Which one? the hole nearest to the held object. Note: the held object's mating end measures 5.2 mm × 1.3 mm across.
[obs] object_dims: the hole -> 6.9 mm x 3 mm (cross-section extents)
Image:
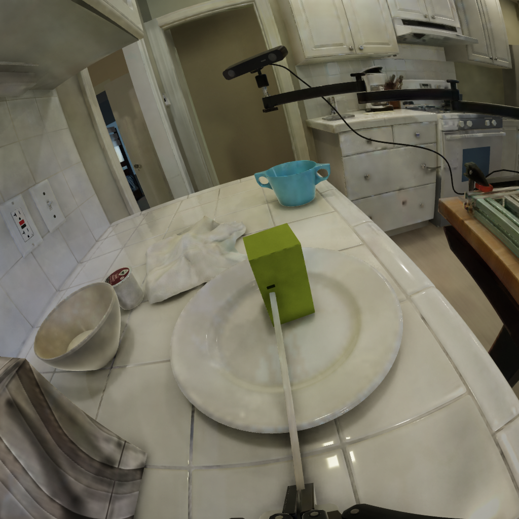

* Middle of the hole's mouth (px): (270, 286)
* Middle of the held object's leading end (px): (272, 292)
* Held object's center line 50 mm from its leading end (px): (280, 349)
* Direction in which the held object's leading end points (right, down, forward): [-0.09, -0.73, 0.68]
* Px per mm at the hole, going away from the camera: 1.0
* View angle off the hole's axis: 39°
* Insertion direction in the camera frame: [-0.17, -0.51, 0.84]
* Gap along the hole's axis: 4 mm
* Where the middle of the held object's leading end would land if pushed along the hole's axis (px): (271, 289)
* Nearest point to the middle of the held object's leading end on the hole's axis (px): (271, 289)

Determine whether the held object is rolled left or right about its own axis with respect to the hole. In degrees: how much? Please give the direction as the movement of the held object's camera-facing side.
Hard to tell from this view: somewhere between 6° left and 41° right. I'd look again from closer, or from another side.

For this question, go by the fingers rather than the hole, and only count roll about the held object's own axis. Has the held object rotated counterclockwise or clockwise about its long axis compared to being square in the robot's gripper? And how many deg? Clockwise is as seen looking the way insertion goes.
Unclear from this view: probably between 25° clockwise and 22° counterclockwise. I'd look again from closer, or from another side.

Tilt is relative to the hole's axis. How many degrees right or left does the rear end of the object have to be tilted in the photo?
9° right.

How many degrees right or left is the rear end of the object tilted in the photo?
9° left.

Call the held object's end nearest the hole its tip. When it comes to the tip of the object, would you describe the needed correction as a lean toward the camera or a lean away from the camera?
Away

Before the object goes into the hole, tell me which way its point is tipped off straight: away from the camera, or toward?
Toward
